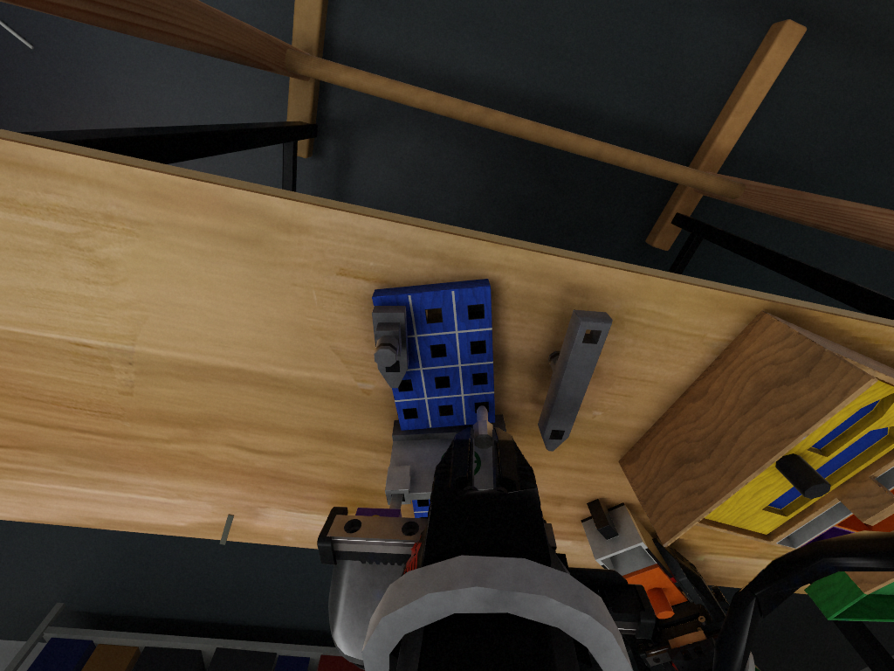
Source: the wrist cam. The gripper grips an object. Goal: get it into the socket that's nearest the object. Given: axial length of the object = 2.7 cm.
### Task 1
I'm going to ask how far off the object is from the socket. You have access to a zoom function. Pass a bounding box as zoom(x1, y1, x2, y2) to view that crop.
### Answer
zoom(440, 370, 540, 470)
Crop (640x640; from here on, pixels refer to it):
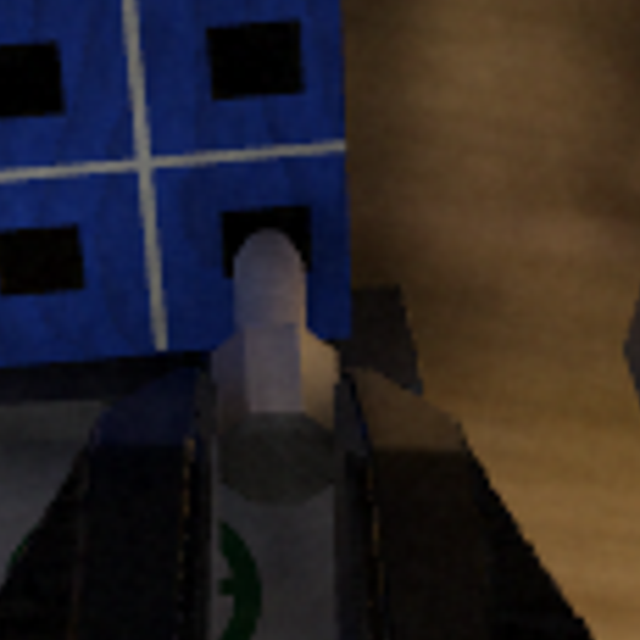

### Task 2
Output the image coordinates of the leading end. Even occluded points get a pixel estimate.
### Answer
x=267, y=243

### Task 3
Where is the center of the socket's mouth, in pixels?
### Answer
x=266, y=241

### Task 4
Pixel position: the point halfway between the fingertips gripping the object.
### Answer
x=275, y=390

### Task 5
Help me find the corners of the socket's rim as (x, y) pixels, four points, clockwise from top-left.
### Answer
x=223, y=214, x=305, y=206, x=308, y=268, x=227, y=275

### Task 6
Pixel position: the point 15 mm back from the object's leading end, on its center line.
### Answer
x=273, y=362

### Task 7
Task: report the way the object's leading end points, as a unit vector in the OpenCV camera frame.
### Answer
[0.05, -0.53, 0.85]

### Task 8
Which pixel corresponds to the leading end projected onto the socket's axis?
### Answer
x=269, y=263

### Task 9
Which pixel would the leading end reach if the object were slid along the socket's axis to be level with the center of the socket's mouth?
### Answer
x=263, y=221

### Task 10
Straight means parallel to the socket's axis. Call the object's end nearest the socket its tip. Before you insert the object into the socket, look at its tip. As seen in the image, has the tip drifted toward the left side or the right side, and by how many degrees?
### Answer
The right side, 4 degrees

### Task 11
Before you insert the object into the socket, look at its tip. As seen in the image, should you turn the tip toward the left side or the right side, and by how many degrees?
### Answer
The left side, 4 degrees

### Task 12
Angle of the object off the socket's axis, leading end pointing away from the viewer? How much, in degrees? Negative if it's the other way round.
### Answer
0

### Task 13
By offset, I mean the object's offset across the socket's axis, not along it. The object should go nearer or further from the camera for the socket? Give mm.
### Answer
Further, 2.5 mm.
